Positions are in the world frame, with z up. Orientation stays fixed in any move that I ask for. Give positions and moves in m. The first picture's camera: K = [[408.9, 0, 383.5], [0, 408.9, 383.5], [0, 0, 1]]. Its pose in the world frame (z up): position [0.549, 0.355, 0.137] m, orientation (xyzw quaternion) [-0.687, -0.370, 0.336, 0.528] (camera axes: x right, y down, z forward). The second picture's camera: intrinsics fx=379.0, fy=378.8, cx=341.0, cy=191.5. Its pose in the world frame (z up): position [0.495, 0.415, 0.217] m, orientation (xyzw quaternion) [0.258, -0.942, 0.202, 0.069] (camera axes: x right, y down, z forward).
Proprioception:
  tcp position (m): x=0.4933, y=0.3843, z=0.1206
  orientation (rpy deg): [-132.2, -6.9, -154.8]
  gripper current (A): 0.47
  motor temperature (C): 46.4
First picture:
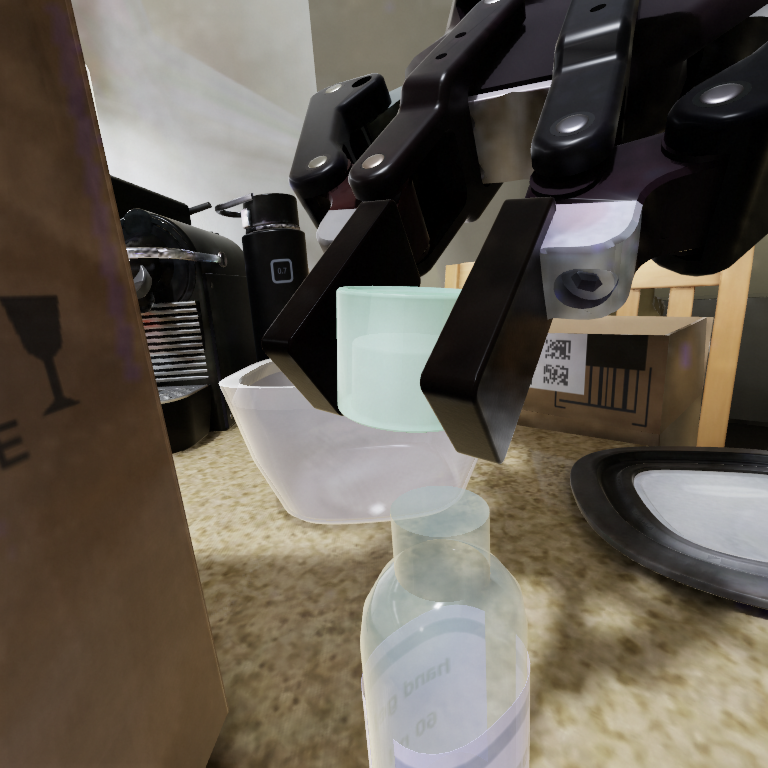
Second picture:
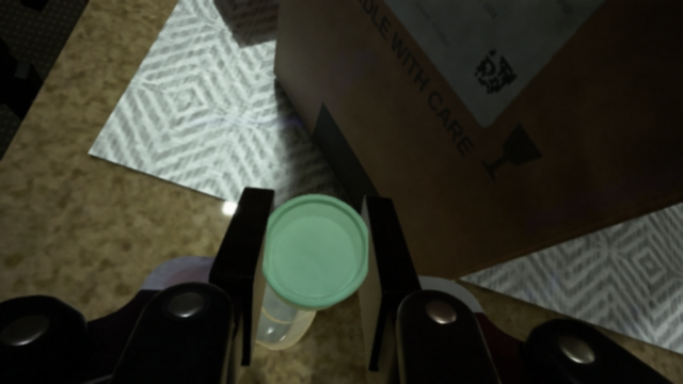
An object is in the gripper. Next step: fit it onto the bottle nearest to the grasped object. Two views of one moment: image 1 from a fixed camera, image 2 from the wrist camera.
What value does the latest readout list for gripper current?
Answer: 0.47 A
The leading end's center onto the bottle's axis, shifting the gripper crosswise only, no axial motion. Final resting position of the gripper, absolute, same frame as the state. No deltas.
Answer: x=0.4938, y=0.3899, z=0.1206
